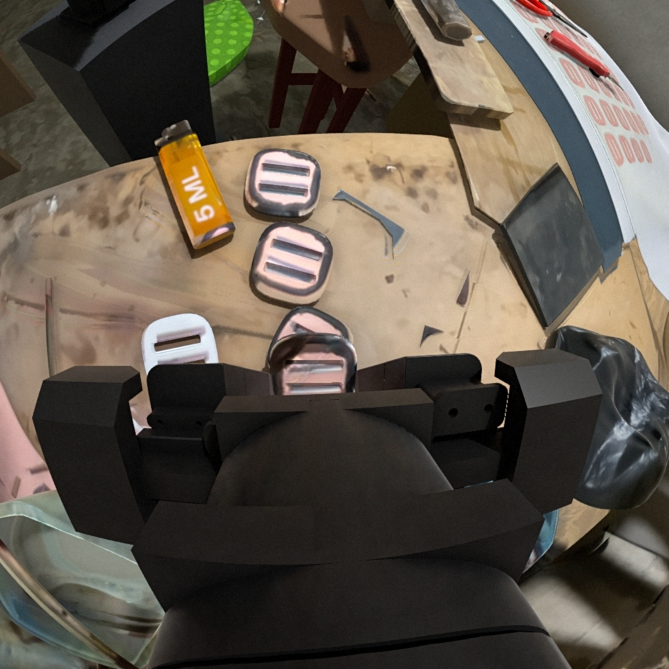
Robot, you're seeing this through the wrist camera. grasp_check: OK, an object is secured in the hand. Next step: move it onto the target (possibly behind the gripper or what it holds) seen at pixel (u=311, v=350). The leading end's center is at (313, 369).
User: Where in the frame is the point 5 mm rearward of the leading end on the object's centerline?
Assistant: (313, 374)
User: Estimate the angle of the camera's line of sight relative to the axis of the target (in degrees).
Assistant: 11
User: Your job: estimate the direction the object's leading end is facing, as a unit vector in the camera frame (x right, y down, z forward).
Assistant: [-0.06, -0.47, 0.88]
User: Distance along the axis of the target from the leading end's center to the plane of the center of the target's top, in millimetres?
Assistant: Unclear from nearly end-on: probably 0 to 18 mm. A look from the side would settle it.
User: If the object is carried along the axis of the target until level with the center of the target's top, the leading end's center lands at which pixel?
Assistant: (309, 366)
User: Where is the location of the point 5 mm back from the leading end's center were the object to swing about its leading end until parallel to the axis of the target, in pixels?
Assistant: (315, 370)
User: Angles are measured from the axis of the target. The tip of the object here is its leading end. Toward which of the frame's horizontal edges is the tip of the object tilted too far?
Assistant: Toward the top edge
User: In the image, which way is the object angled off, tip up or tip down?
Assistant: Tip up
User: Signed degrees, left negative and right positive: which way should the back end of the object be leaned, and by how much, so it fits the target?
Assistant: +10°
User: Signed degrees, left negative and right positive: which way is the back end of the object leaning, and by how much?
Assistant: -10°
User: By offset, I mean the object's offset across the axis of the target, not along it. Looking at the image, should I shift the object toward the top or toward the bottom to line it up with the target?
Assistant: Shift it toward the top of the image.
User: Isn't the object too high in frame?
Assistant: No
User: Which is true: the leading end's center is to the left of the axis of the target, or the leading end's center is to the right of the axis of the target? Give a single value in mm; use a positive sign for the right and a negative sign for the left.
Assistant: -1
